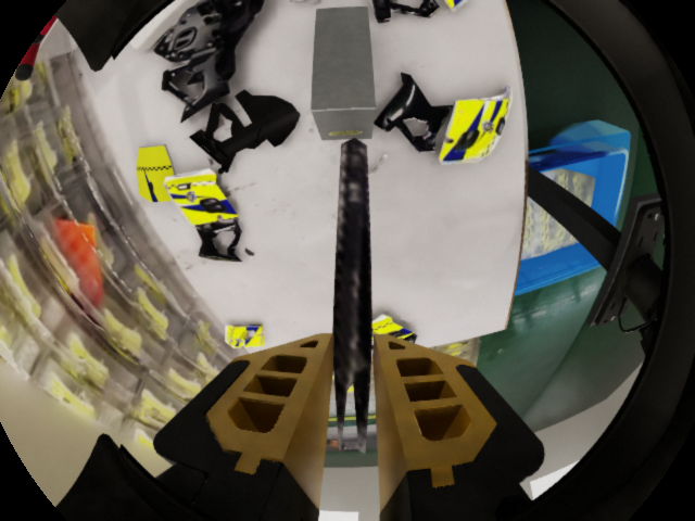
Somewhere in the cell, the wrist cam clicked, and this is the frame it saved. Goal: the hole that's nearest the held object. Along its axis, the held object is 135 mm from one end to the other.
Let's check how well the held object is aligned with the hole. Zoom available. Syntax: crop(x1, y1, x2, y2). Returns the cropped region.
crop(270, 90, 390, 210)
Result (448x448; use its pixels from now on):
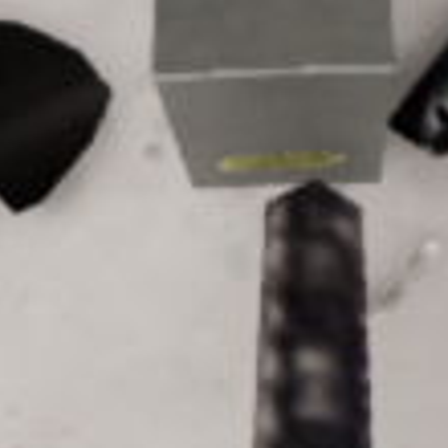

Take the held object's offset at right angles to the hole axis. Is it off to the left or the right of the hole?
right

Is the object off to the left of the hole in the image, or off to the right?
It's off to the right.

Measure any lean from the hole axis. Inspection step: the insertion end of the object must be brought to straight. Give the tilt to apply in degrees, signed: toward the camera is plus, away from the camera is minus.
12°

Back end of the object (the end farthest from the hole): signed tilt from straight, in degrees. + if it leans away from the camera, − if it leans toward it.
-12°

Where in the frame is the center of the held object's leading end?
(310, 180)

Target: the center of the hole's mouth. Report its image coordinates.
(281, 160)

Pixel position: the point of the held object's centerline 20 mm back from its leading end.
(311, 327)

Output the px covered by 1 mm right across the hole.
8.2

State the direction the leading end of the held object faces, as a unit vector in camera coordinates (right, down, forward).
[0.00, -0.99, 0.15]

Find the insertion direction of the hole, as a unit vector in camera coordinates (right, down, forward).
[-0.02, -1.00, -0.06]

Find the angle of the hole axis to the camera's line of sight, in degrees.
66

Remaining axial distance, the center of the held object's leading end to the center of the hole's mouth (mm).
3.9 mm
